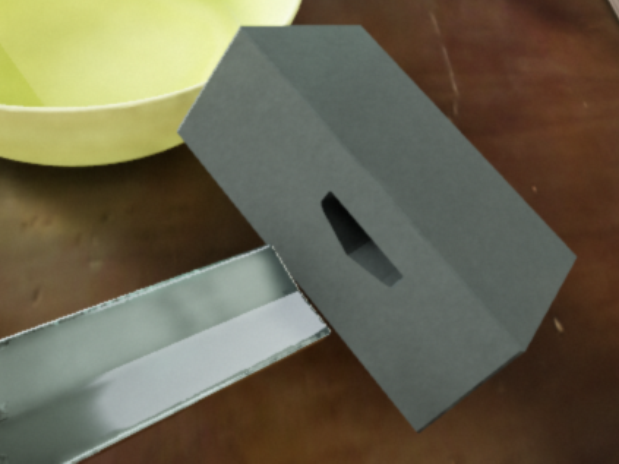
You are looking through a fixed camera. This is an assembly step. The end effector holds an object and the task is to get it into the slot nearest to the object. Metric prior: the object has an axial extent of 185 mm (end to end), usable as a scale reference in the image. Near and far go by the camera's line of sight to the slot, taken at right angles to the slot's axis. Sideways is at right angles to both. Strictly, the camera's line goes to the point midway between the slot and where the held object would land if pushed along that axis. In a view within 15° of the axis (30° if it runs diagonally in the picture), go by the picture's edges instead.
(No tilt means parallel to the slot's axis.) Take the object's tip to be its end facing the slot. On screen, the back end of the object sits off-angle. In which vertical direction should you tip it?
Down

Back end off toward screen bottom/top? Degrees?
Toward screen top, 7°

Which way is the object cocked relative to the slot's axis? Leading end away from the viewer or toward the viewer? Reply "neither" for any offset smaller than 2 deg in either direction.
Away

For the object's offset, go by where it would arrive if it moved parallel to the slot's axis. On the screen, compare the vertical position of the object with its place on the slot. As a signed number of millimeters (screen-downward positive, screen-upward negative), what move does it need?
-1 mm

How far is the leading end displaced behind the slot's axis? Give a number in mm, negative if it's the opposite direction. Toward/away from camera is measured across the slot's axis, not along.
3

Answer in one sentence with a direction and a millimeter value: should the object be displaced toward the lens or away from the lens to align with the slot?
It should be displaced 3 mm toward the lens.
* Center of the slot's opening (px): [356, 244]
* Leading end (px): [299, 290]
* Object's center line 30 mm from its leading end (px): [129, 364]
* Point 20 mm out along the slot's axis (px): [281, 291]
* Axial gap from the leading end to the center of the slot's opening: 15 mm
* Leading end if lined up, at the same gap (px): [304, 277]
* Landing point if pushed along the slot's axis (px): [351, 255]
